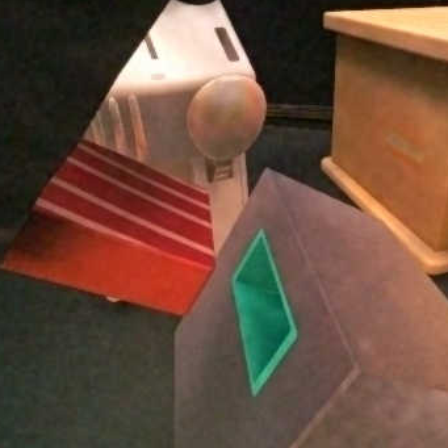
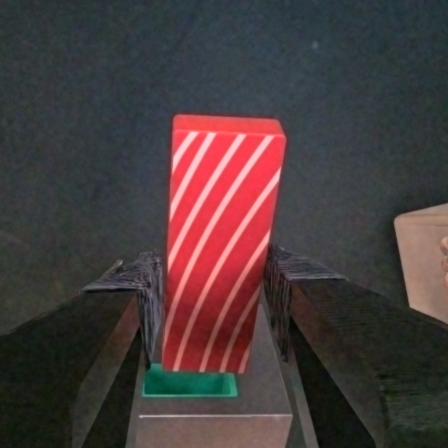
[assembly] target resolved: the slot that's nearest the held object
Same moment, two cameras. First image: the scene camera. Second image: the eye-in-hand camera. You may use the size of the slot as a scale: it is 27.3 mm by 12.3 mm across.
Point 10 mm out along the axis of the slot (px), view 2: (188, 357)
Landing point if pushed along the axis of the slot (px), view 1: (265, 269)
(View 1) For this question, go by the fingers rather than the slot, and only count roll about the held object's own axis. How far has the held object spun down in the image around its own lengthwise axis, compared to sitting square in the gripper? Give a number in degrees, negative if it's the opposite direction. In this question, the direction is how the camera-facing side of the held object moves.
-1
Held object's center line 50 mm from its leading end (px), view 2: (218, 219)
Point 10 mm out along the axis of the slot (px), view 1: (207, 286)
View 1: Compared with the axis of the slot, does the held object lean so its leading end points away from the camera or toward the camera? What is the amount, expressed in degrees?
0 deg
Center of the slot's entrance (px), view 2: (186, 379)
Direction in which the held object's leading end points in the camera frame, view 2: [-0.06, 0.83, 0.56]
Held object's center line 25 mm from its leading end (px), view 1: (42, 192)
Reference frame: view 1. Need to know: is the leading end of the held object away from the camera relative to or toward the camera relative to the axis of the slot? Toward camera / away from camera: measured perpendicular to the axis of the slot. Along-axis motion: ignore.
Away
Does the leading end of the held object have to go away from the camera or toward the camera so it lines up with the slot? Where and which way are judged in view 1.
Toward
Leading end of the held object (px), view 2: (203, 360)
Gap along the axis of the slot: 13 mm
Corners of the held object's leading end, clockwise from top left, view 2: (162, 347), (243, 349), (246, 374), (161, 372)
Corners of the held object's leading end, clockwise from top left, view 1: (209, 189), (218, 270), (188, 319), (187, 230)
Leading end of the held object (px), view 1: (200, 247)
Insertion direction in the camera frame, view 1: [0.84, 0.32, 0.43]
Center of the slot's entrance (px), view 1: (258, 301)
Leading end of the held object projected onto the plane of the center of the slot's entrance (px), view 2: (200, 390)
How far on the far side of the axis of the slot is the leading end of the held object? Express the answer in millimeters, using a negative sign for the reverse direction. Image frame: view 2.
-4
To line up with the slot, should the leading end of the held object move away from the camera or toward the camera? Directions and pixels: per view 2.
Away
